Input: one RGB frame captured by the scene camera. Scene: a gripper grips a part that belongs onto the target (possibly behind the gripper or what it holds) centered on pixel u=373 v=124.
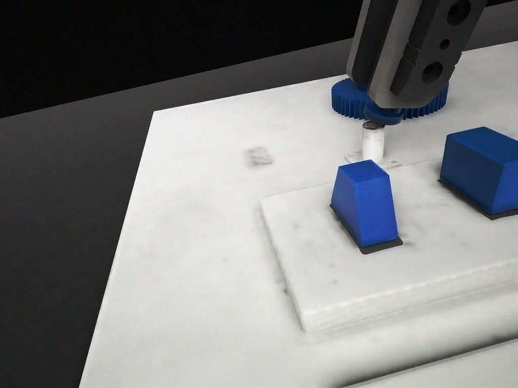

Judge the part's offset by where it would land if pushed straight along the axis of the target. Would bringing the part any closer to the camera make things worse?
No

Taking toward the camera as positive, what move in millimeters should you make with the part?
2.0 mm

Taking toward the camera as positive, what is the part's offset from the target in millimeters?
-2.0 mm

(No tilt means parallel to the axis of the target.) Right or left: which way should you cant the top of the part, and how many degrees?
Left, 15 degrees

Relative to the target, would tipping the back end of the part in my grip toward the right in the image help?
No

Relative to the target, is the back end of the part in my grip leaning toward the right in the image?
Yes

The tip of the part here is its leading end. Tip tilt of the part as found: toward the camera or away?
As found, the tip is tilted 3° away from the camera.

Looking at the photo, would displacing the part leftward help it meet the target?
Yes
